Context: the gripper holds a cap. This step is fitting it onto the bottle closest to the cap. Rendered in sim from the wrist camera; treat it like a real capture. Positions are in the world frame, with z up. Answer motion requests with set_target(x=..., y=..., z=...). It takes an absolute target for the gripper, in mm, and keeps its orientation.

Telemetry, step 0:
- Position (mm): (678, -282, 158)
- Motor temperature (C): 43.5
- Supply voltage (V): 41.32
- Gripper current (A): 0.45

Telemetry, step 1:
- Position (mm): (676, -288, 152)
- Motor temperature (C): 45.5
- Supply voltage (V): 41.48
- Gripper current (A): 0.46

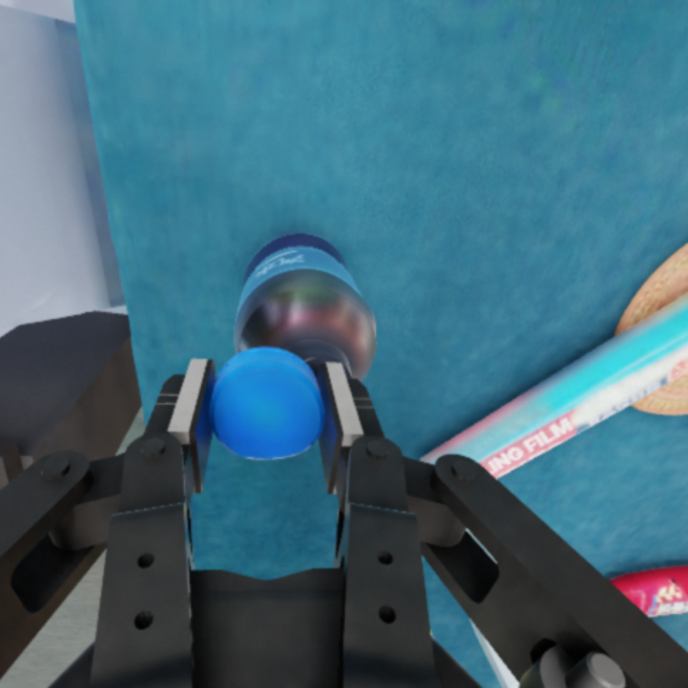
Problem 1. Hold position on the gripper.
set_target(x=676, y=-288, z=152)
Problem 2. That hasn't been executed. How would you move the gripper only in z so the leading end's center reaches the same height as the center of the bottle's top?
set_target(x=676, y=-288, z=146)
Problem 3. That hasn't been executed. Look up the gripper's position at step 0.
(678, -282, 158)
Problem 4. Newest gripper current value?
0.46 A
